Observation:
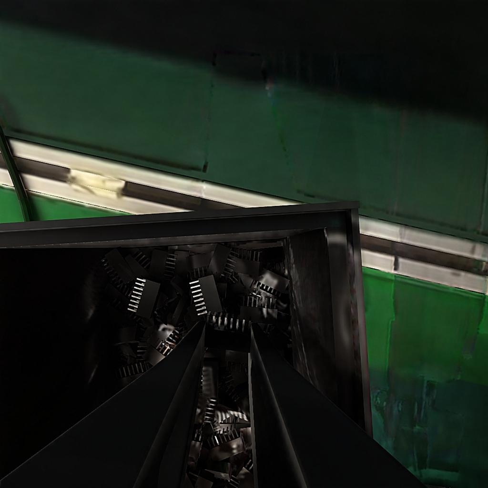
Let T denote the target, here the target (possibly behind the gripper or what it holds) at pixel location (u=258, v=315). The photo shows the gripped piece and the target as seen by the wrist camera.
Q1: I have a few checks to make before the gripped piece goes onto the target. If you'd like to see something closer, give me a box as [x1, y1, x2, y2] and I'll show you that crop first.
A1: [150, 250, 310, 410]
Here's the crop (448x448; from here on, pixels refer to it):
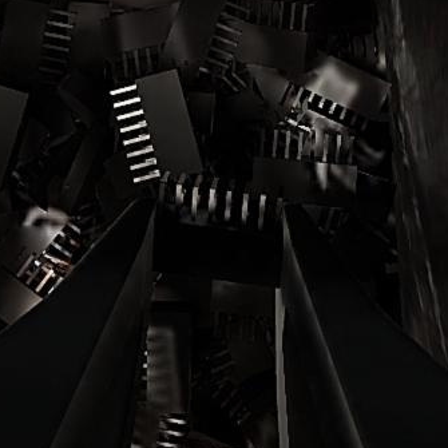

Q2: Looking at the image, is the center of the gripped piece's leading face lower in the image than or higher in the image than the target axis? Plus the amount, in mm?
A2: higher, 2 mm

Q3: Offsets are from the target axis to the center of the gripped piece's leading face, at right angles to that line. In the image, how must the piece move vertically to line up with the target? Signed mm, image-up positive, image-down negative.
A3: -2 mm

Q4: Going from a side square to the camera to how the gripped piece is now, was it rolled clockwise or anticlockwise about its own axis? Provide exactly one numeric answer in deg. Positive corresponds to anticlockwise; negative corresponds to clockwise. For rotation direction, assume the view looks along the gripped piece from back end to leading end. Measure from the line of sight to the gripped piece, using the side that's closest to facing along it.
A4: 11

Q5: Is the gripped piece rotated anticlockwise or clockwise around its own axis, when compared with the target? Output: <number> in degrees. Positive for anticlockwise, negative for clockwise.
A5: -1

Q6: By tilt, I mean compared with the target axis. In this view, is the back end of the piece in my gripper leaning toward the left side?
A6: Yes

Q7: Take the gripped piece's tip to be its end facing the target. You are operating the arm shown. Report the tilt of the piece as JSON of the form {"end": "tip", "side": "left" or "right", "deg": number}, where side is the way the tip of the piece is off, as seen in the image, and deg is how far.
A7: {"end": "tip", "side": "right", "deg": 4}

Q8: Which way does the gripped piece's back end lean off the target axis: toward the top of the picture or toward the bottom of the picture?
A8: down

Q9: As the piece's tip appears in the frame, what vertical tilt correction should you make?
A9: Tip tilted down

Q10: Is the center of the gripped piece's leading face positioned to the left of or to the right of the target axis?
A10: left

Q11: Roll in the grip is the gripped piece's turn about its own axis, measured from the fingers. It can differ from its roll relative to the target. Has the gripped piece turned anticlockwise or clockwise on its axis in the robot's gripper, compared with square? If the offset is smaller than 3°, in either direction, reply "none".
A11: none
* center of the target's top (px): [303, 182]
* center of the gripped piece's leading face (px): [221, 220]
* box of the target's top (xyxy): [250, 156, 358, 209]
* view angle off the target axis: 16°
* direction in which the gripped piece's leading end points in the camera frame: [0.09, -0.17, 0.98]
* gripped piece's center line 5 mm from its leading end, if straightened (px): [218, 231]
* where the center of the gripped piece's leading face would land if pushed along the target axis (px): [233, 170]
